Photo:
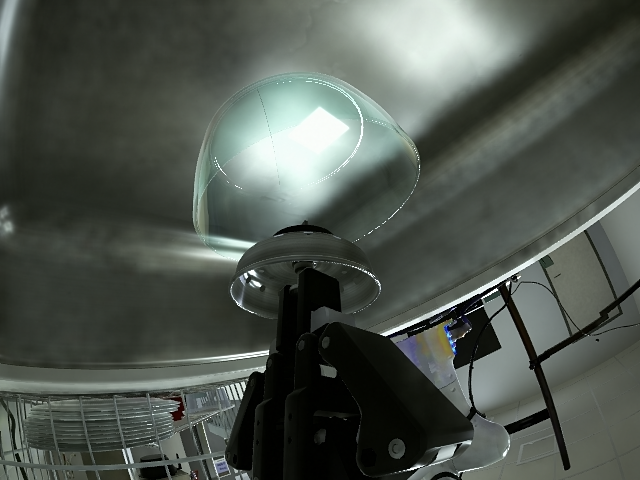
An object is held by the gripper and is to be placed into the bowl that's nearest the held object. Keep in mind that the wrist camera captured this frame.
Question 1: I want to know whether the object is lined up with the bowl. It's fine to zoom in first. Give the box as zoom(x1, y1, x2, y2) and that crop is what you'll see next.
zoom(80, 20, 470, 410)
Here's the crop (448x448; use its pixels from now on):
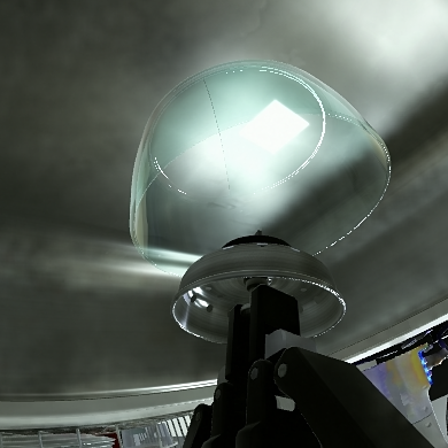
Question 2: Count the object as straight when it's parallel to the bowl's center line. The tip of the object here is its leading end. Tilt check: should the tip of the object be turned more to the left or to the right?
left
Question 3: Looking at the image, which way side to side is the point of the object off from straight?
Right
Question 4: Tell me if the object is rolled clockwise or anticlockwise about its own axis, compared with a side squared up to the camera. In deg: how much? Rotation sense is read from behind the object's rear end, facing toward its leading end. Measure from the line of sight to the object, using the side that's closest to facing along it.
Unclear from this view: somewhere between 36 deg clockwise and 1 deg anticlockwise. I'd look again from closer, or from another side.
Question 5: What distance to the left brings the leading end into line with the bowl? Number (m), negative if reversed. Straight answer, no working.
-0.0088
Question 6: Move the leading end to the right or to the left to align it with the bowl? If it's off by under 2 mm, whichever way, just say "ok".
Right
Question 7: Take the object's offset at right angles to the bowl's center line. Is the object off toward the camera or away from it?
toward
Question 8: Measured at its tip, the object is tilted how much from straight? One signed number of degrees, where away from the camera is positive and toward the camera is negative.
+10°
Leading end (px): (256, 234)
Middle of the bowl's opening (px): (268, 219)
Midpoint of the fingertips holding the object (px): (263, 305)
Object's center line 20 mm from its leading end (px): (257, 265)
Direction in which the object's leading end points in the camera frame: [-0.04, -0.82, 0.57]
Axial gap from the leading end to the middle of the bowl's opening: 0.0081 m
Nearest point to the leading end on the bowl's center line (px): (272, 231)
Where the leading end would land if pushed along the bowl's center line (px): (252, 222)
